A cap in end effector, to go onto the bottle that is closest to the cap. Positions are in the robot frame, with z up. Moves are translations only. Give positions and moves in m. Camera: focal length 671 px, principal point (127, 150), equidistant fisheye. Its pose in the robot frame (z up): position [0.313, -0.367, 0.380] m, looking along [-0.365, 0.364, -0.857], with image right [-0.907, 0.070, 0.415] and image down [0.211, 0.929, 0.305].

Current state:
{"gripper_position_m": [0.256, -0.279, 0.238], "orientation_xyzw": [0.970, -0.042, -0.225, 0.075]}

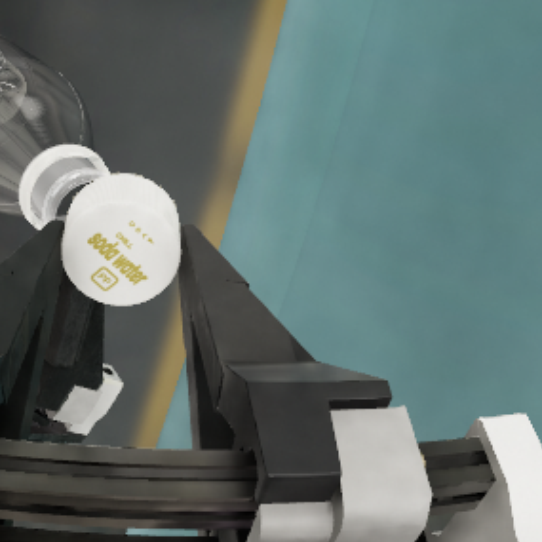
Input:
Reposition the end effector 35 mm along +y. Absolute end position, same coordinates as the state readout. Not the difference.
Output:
[0.256, -0.244, 0.238]
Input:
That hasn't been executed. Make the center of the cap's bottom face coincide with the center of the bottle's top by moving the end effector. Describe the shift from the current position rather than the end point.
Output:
[0.001, 0.008, -0.025]
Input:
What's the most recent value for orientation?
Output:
[0.970, -0.042, -0.225, 0.075]
